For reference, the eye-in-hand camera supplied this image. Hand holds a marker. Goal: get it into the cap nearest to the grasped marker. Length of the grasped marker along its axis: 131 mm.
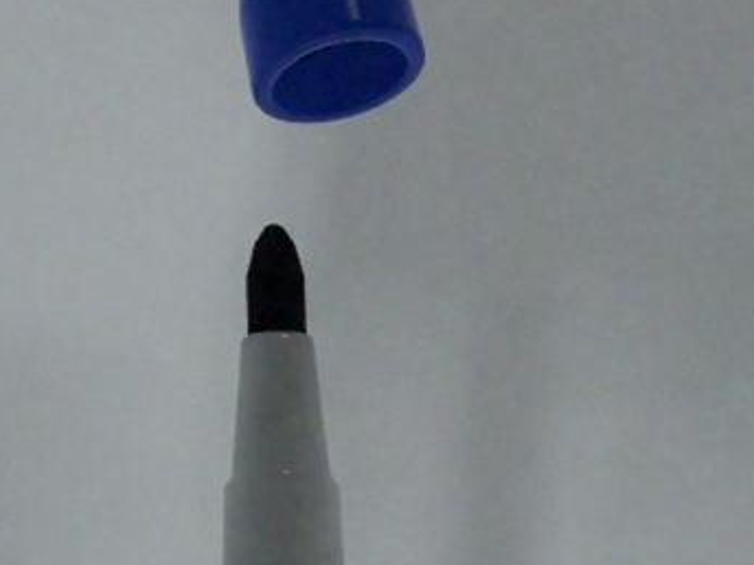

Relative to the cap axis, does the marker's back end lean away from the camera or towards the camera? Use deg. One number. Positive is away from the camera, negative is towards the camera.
6

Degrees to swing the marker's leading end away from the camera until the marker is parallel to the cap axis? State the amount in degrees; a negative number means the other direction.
6

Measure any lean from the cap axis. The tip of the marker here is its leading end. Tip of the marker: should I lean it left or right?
Left.

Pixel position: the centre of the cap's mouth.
(340, 81)

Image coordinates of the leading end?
(273, 224)

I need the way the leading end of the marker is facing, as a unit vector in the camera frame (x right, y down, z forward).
[-0.03, -1.00, -0.04]

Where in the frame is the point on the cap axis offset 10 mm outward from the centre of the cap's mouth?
(367, 202)

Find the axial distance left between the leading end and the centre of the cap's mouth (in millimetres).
10.4 mm

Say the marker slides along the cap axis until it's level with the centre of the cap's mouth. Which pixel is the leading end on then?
(245, 97)

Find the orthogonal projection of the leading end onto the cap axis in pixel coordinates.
(368, 207)

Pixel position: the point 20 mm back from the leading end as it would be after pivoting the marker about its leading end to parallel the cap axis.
(329, 477)
